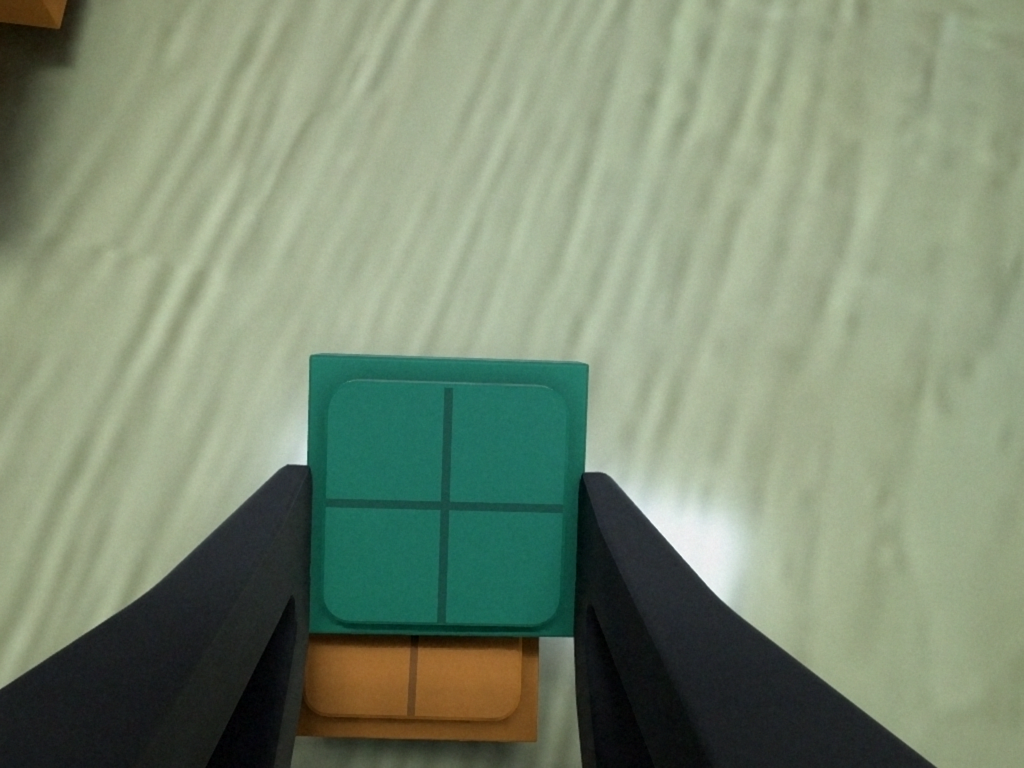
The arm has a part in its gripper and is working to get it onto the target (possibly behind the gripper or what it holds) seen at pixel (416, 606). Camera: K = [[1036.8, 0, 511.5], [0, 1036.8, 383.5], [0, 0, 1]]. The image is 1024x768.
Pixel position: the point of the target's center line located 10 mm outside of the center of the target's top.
[414, 602]

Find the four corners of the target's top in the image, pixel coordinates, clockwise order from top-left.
[316, 495], [527, 503], [521, 723], [298, 717]

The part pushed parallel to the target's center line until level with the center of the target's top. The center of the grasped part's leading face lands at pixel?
[446, 493]

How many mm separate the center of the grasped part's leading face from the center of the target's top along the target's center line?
Unclear when looking along the axis: probably 0 to 14 mm. A look from the side would help.

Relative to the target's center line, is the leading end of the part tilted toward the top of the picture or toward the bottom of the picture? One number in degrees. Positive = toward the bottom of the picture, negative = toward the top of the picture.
-18

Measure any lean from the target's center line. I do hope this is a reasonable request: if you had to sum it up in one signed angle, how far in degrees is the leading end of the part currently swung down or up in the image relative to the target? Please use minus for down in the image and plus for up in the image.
+18°

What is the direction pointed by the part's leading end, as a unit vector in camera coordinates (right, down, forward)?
[-0.05, -0.05, 1.00]

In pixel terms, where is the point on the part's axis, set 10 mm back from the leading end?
[445, 499]

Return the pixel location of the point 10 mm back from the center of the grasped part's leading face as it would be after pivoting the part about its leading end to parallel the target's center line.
[447, 471]

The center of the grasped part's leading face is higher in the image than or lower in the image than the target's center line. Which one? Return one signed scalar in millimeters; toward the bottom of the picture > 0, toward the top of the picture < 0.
-14

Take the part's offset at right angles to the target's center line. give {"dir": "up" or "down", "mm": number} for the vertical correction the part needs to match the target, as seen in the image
{"dir": "down", "mm": 14}

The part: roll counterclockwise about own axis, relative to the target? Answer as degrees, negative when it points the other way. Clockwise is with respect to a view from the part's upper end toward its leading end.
+1

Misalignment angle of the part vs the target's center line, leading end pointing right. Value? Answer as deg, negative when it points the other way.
0

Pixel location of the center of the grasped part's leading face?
[446, 486]
